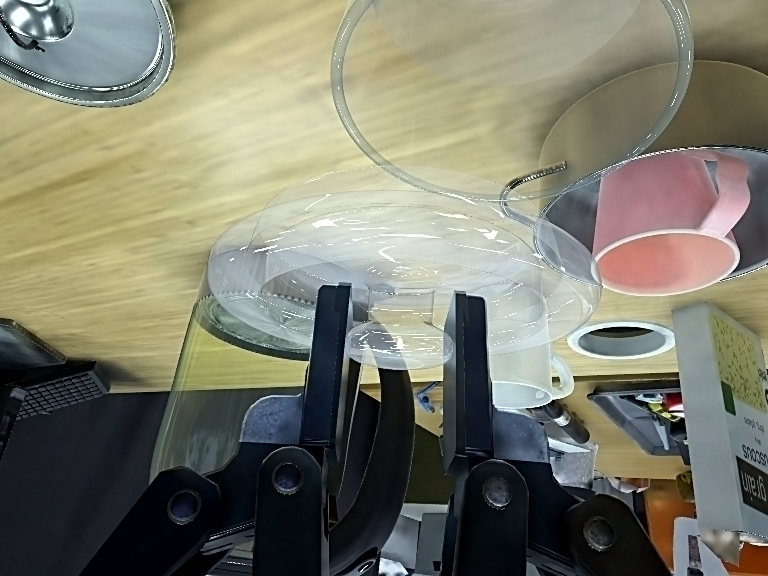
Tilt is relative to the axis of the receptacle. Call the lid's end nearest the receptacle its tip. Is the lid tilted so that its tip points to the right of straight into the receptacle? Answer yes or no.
no
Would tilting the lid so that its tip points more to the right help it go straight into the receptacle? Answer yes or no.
yes
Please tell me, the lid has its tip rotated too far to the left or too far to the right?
Too far to the left.
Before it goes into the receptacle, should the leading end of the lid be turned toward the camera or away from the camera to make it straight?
away
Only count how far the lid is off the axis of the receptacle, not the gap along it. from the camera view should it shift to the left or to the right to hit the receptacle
to the right
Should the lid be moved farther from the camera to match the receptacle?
No
